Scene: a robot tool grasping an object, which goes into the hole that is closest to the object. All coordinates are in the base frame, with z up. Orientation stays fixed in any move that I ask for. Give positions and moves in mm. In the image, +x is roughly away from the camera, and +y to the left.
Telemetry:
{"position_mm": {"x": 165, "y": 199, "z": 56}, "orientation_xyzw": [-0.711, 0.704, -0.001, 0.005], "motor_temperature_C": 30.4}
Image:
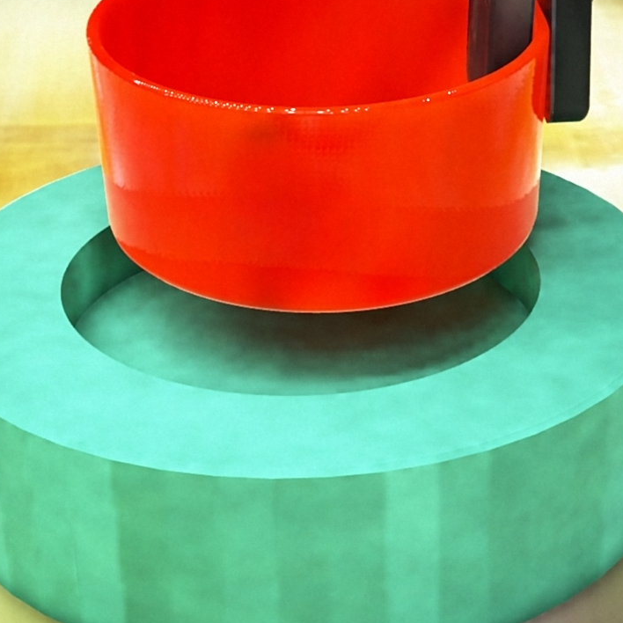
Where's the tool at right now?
{"x": 165, "y": 199, "z": 56}
